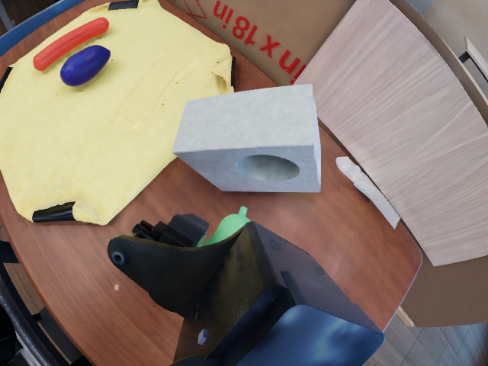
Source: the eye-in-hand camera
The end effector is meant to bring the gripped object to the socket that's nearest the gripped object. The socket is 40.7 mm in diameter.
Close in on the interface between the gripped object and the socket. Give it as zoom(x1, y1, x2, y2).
zoom(200, 100, 360, 260)
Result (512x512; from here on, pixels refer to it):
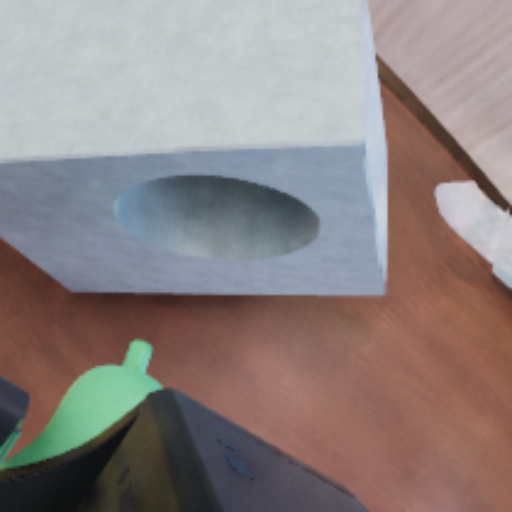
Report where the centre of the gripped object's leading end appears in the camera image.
x=142, y=343
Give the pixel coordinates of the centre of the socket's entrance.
x=216, y=222
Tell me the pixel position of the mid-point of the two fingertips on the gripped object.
x=91, y=488
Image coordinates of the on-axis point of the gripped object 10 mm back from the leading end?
x=126, y=391
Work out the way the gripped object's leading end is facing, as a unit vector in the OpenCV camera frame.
[0.31, -0.86, 0.41]
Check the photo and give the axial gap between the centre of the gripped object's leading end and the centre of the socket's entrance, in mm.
24
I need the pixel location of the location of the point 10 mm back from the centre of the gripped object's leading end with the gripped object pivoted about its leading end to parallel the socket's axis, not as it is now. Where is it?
x=135, y=394
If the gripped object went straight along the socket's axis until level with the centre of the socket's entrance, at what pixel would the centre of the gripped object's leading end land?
x=158, y=225
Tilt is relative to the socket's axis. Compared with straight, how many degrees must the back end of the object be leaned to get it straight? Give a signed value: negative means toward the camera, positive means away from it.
+6.7°
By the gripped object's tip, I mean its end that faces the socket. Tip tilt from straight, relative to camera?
6.7° away from the camera.
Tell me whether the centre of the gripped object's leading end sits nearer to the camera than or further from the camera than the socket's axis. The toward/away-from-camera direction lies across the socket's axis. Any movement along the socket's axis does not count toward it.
Further
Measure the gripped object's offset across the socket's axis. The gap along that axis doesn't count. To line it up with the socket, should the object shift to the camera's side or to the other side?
the camera's side
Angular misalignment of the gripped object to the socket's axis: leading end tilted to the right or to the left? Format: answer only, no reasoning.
Right
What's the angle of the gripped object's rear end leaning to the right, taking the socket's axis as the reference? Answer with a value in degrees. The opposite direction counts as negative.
-10.5
